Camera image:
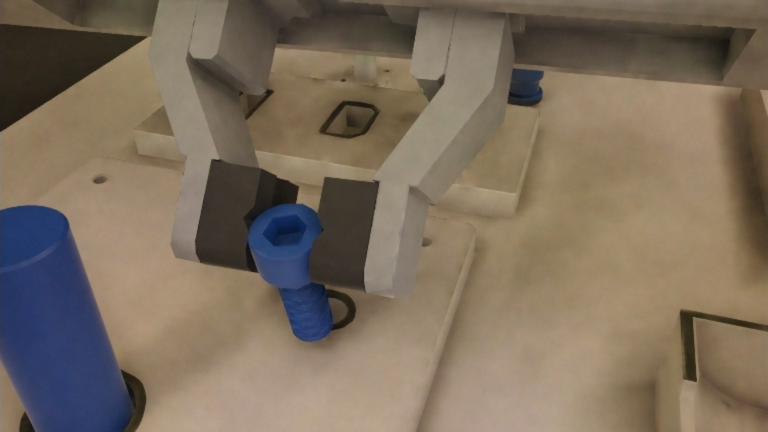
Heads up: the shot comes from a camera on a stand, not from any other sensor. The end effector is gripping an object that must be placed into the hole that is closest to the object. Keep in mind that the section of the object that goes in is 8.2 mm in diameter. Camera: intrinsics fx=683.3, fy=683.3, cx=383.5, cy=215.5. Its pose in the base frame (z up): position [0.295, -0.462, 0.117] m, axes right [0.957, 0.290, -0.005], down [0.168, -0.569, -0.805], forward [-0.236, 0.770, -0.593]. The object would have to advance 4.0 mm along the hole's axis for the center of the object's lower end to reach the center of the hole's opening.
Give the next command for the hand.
Swing the object's back end 6° right and 10° farther from the camera, pivoting on its lower end. Move the object 2.9 mm right and 8.2 mm farther from the camera. Then slide it straight in.
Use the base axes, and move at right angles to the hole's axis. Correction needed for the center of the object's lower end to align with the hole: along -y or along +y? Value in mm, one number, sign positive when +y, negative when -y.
8.7
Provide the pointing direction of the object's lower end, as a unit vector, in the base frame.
[0.03, 0.20, -0.98]
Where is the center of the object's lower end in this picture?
x=313, y=325
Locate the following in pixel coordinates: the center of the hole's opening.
x=326, y=309
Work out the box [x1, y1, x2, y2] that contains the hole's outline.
[305, 295, 347, 325]
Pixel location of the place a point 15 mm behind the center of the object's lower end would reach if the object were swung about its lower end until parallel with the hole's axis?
x=307, y=267
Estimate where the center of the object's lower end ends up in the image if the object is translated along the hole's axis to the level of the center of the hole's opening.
x=314, y=340
